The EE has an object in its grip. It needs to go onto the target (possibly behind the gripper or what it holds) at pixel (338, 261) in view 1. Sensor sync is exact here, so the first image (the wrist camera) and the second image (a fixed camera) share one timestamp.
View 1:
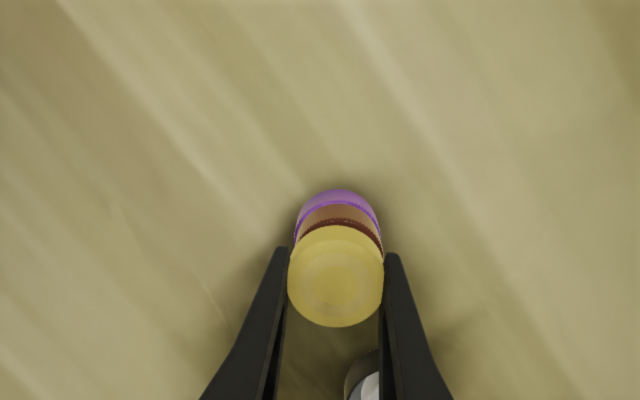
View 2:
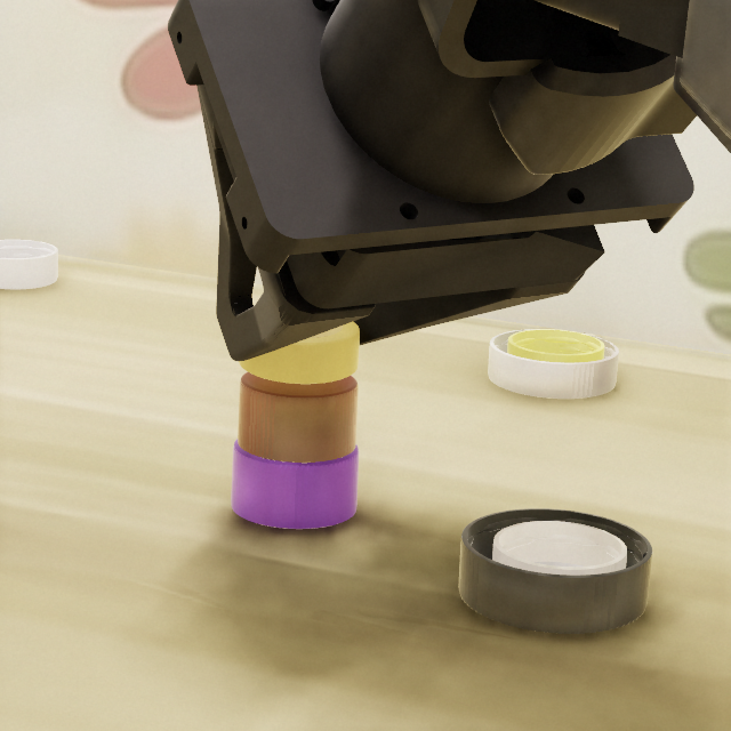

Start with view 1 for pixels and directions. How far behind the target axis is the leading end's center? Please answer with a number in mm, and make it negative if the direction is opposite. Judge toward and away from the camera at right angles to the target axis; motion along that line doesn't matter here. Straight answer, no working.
+0.5
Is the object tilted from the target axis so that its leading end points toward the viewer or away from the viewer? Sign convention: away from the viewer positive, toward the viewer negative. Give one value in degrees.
-3
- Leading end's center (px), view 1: (336,268)
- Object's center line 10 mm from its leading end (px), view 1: (335,285)
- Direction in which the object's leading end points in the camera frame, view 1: [0.05, -0.32, 0.95]
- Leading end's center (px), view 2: (298,363)
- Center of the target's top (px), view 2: (299,379)
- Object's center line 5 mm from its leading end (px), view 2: (299,344)
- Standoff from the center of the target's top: 4.3 mm
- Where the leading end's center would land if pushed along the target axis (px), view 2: (297,380)
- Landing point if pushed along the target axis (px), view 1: (336,263)
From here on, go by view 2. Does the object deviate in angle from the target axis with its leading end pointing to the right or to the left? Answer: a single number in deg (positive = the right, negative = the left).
-1
